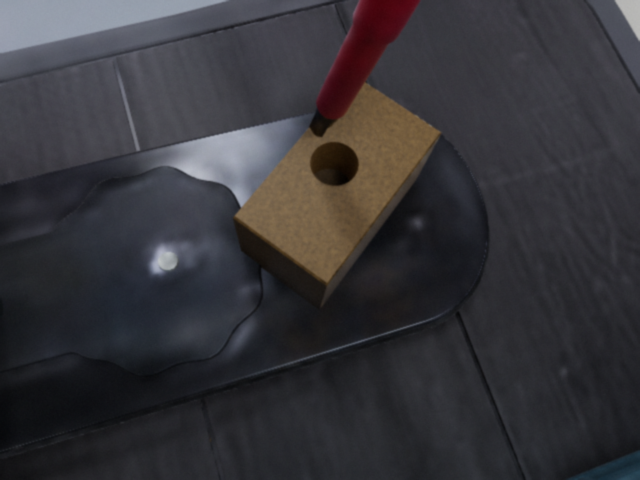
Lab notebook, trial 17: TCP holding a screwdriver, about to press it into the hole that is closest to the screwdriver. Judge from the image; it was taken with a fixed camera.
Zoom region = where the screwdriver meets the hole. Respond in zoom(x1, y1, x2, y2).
zoom(220, 90, 400, 270)
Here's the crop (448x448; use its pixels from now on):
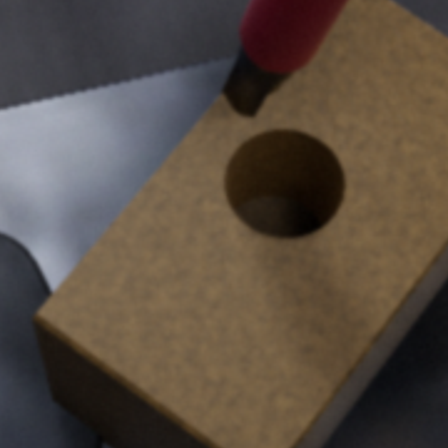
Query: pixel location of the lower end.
[239, 109]
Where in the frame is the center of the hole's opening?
[284, 183]
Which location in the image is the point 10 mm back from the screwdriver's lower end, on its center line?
[264, 64]
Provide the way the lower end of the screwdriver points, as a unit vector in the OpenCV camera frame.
[-0.24, 0.26, 0.94]
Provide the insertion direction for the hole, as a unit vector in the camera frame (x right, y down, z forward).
[-0.06, 0.30, 0.95]
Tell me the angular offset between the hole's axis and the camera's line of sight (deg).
25.9
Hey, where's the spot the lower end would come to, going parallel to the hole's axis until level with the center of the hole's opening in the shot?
[237, 132]
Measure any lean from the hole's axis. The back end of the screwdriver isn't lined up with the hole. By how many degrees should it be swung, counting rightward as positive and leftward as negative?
-10.9°
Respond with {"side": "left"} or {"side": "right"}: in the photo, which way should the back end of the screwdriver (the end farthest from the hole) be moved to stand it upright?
{"side": "left"}
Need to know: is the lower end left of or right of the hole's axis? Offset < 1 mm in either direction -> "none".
left
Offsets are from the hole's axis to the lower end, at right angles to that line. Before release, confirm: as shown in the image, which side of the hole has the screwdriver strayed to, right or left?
Left
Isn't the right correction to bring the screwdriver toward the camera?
Yes
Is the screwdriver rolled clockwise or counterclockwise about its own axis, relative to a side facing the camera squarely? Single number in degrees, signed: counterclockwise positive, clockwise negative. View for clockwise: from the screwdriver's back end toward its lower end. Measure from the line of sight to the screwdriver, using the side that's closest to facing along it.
-11.3
